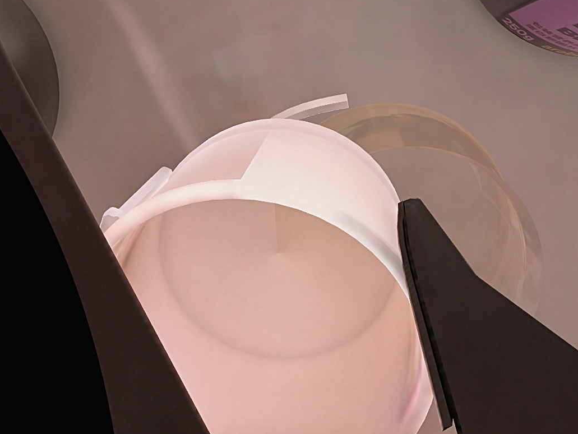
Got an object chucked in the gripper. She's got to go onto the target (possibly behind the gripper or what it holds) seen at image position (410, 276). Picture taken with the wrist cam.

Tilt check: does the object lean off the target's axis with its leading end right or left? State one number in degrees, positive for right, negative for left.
4

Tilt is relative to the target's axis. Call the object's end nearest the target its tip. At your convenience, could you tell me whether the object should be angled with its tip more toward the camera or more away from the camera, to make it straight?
Away

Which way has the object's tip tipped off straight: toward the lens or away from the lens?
Toward the lens, by 10°.

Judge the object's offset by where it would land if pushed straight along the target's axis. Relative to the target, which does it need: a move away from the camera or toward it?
away

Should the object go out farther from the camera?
Yes

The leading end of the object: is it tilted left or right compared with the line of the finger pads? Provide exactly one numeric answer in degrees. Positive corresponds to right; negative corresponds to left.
-1

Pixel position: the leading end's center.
[282, 238]

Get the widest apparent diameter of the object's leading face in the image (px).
244 px

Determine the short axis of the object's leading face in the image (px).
221 px

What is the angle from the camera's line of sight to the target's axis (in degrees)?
19 degrees

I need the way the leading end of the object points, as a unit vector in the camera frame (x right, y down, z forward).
[0.10, -0.35, 0.93]

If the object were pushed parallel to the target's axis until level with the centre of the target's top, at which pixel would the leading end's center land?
[284, 229]
